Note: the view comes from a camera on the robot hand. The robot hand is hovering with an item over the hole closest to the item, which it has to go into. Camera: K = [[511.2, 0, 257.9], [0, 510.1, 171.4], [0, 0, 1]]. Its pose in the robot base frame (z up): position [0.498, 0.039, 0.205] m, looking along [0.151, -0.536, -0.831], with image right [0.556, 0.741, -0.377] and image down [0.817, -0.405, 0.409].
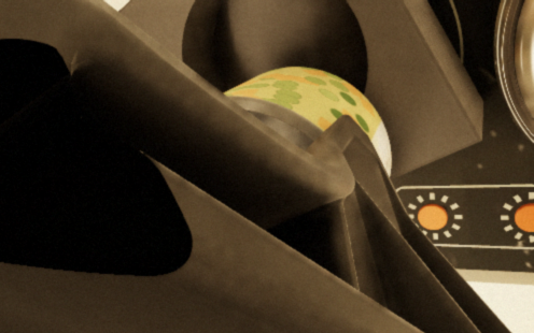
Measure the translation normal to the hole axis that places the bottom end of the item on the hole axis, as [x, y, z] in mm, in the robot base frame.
[-32.1, 7.9, 0.0]
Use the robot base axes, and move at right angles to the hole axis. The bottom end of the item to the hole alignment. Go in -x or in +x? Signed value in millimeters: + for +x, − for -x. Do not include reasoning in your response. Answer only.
-32
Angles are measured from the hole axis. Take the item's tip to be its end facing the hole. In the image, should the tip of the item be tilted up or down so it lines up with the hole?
up
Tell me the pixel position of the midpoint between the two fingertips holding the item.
[247, 177]
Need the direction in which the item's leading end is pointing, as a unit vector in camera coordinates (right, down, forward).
[0.34, -0.33, 0.88]
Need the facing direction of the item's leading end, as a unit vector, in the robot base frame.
[0.05, -0.09, -1.00]
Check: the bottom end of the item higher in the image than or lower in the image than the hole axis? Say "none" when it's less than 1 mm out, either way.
Lower
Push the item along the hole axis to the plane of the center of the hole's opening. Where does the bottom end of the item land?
[301, 153]
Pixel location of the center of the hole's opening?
[268, 65]
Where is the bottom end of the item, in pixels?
[298, 157]
